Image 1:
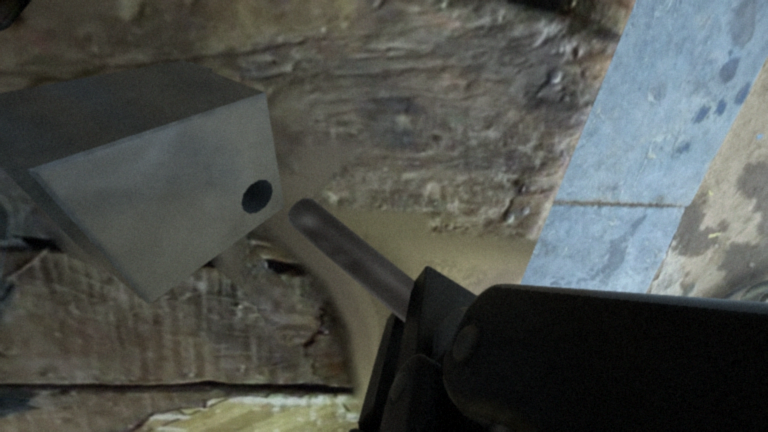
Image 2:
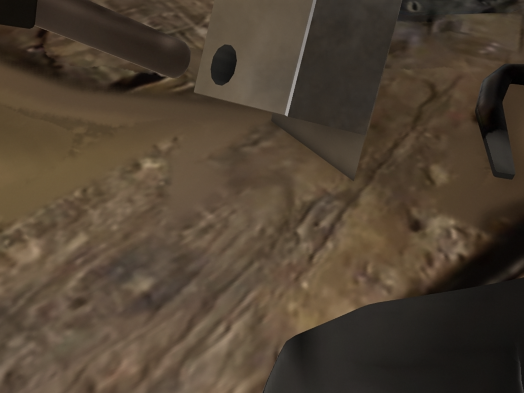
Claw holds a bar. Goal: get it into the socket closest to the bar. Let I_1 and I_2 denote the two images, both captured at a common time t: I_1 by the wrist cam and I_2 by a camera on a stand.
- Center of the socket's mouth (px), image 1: (257, 196)
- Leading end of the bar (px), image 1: (295, 207)
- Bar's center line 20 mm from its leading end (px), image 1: (336, 240)
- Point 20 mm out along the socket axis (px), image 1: (299, 219)
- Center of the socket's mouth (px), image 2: (223, 64)
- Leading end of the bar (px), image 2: (186, 63)
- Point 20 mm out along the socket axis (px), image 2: (175, 50)
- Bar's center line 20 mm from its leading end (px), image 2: (129, 41)
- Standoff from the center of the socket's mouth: 15.7 mm
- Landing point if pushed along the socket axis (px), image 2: (224, 73)
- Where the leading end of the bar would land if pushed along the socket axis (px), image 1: (263, 190)
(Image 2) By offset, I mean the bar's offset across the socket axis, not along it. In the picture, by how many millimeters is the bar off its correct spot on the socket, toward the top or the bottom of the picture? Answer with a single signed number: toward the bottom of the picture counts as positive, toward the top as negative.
+2.8 mm
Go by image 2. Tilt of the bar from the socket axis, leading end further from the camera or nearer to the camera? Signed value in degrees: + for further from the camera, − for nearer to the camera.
-9
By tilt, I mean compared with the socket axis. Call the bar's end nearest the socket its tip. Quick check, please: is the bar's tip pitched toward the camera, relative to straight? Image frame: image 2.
Yes
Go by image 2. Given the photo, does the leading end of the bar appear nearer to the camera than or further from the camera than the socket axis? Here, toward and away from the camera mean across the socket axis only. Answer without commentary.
Nearer
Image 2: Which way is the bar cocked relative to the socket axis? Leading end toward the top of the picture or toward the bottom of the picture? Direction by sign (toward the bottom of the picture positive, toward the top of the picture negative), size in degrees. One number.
+4
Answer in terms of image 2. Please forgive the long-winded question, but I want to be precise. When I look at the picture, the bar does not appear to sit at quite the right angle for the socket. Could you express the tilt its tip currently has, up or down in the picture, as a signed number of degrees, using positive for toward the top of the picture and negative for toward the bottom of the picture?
-4°
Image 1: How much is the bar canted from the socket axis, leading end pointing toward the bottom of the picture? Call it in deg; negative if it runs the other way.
-9
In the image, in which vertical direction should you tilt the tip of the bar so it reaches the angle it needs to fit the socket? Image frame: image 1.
Down
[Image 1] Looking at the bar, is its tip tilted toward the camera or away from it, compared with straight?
toward
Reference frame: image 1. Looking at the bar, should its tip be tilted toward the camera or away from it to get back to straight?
away
